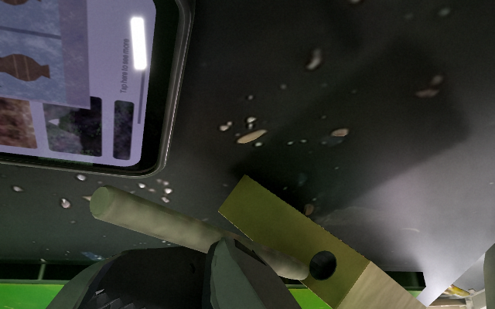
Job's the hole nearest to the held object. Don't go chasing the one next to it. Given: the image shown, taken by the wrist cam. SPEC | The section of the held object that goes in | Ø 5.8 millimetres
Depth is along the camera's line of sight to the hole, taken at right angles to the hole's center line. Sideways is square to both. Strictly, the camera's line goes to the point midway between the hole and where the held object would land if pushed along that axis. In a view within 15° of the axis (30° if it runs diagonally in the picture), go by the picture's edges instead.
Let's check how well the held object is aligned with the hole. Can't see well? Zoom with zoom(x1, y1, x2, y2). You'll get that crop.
zoom(230, 169, 370, 309)
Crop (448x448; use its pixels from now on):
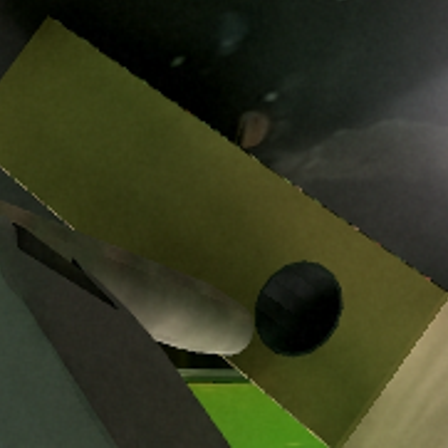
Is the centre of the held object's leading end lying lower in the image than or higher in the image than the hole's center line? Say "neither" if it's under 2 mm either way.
Lower
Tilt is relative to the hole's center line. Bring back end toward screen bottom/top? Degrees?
Toward screen top, 7°
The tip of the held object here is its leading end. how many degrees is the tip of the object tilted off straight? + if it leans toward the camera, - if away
-6°
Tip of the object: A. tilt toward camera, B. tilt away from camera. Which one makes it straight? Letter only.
A
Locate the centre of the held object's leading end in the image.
(242, 332)
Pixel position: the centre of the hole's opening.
(297, 308)
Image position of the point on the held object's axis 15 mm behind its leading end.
(151, 300)
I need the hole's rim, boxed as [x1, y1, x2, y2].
[258, 265, 339, 352]
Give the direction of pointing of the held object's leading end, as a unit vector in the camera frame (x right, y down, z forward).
[0.57, 0.35, 0.75]
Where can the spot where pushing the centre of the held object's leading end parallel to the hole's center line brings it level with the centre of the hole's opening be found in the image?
(273, 353)
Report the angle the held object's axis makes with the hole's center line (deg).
9
